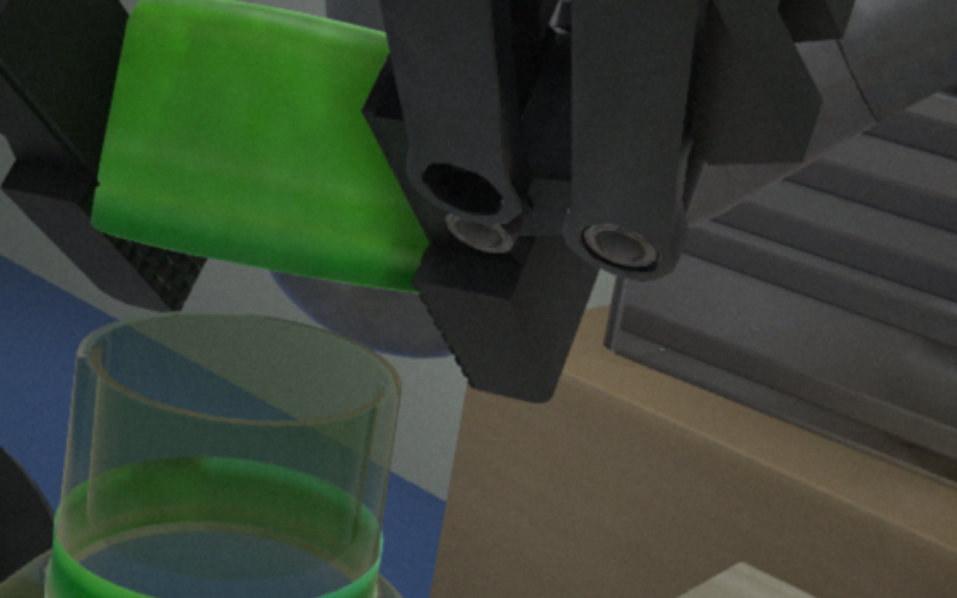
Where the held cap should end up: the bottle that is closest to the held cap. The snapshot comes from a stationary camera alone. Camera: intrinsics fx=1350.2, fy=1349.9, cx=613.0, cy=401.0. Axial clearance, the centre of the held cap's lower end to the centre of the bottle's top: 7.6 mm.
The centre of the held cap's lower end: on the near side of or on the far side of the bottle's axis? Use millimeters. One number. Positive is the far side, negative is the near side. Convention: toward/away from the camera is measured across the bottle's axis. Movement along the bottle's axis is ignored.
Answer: 4
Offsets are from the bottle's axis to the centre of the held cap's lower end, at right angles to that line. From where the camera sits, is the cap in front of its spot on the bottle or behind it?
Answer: behind
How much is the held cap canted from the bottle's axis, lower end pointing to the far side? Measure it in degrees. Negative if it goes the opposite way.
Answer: -13
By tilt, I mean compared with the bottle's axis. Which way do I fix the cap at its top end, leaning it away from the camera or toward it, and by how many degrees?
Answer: Toward the camera, 13°
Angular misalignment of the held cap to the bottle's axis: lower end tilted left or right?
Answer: left
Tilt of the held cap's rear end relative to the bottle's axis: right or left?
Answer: right
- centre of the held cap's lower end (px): (288, 261)
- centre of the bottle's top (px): (245, 364)
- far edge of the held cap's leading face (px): (285, 250)
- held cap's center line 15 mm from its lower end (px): (319, 74)
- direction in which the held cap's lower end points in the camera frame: [-0.19, 0.97, 0.11]
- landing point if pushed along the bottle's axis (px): (277, 348)
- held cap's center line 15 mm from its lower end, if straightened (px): (310, 75)
